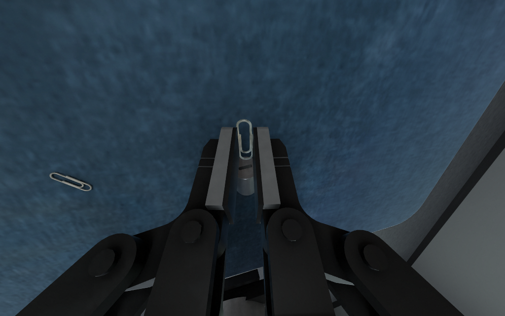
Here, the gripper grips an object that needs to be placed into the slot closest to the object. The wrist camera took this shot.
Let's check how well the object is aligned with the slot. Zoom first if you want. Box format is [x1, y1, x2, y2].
[190, 100, 290, 200]
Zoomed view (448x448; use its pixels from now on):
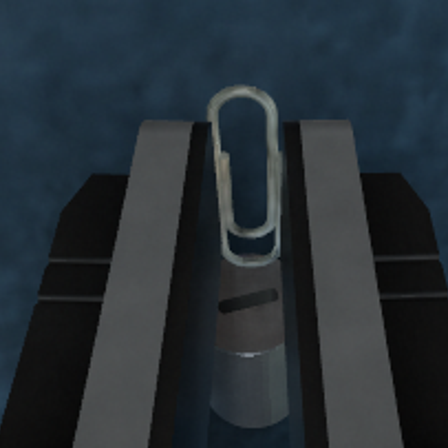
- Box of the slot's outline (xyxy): [216, 287, 280, 315]

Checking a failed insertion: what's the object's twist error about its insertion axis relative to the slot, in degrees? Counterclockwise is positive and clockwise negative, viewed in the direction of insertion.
-15°

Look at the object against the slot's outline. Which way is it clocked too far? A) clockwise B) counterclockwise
A
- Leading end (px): (252, 265)
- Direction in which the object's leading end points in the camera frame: [-0.01, 0.61, 0.79]

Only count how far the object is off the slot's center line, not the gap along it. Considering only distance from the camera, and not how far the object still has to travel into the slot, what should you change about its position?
Move it farther from the camera

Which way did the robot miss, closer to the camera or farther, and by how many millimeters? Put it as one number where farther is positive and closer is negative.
-4.7 mm
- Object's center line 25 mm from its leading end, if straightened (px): (244, 117)
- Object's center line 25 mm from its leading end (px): (247, 115)
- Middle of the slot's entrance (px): (248, 300)
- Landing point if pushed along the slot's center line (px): (255, 326)

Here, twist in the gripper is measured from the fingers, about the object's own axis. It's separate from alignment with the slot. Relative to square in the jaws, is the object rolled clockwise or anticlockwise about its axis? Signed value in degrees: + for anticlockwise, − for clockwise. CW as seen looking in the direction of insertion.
1

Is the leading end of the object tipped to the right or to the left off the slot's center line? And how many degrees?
Left, 1°

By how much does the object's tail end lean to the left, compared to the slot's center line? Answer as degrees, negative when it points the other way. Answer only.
-1
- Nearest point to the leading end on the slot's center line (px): (244, 237)
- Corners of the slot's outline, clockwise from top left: (216, 301), (275, 287), (280, 299), (220, 315)
